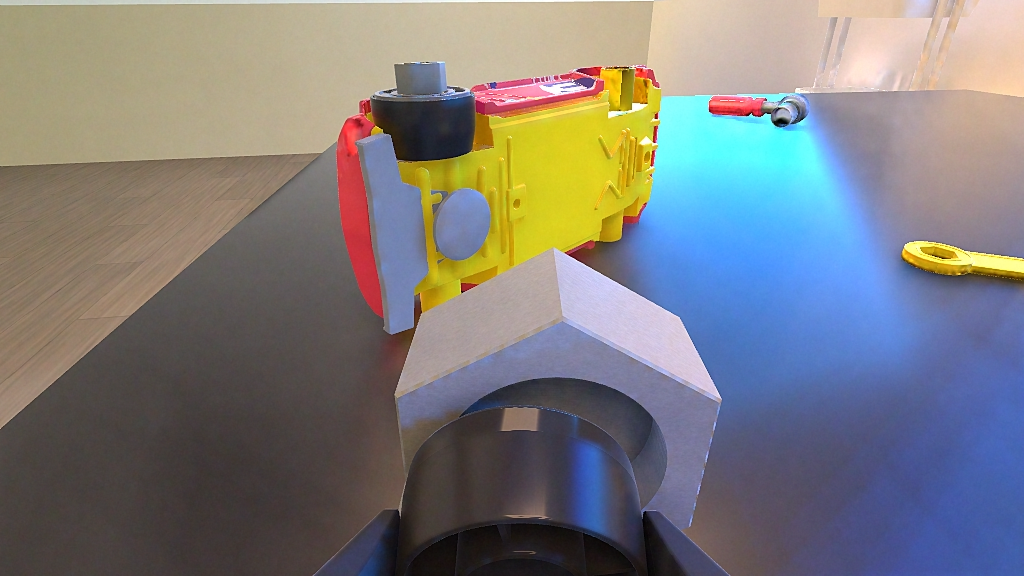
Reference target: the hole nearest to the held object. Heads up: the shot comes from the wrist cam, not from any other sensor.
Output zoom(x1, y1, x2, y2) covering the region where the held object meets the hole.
zoom(320, 76, 820, 576)
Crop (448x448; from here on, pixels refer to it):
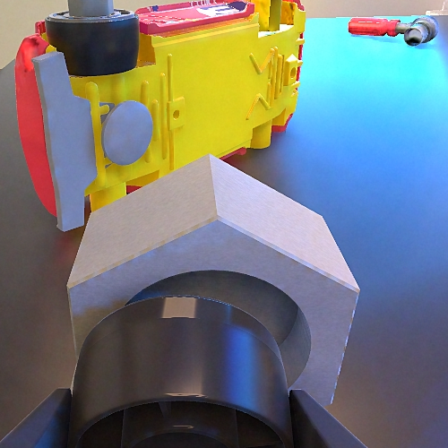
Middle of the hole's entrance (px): x=209, y=350
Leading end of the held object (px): x=179, y=364
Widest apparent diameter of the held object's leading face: 199 px
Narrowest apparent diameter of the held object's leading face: 130 px
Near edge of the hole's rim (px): x=208, y=270
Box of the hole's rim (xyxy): [108, 270, 311, 416]
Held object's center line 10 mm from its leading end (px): x=179, y=404
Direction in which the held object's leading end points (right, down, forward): [0.01, -0.53, 0.85]
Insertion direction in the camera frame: [0.02, -0.47, 0.88]
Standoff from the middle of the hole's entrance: 4.2 mm
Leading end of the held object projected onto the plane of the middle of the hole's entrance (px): x=179, y=351
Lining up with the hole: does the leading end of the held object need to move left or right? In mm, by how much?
7.2 mm right
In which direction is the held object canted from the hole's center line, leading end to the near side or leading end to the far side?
Near side
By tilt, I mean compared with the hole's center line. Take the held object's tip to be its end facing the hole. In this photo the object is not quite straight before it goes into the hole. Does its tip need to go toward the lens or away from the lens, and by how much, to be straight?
Away from the lens, 4°
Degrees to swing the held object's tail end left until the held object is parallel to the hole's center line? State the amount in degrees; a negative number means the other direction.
0
